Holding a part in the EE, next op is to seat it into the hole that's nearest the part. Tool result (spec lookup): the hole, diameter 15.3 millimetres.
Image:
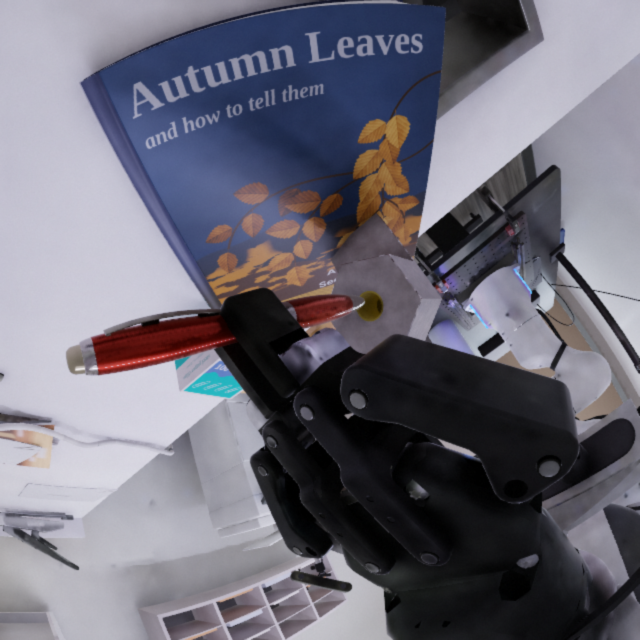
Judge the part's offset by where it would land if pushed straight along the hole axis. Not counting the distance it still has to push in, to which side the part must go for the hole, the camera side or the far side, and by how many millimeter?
To the far side, 2 mm.

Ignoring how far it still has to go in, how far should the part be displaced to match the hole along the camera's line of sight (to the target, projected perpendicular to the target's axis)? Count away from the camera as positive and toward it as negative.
+2 mm

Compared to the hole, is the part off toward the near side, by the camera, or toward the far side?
Toward the near side, 2 mm.

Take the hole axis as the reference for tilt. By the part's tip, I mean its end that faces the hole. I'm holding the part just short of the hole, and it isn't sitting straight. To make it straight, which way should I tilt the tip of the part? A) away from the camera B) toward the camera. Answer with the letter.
A

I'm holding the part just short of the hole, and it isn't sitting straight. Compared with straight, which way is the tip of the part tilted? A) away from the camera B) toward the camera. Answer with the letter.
B

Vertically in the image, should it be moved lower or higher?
Lower

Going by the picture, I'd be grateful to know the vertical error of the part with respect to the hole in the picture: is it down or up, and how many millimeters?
Up, 3 mm

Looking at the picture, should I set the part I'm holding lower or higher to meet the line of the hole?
lower

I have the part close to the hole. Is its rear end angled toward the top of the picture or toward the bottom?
Bottom

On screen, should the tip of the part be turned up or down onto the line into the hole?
down
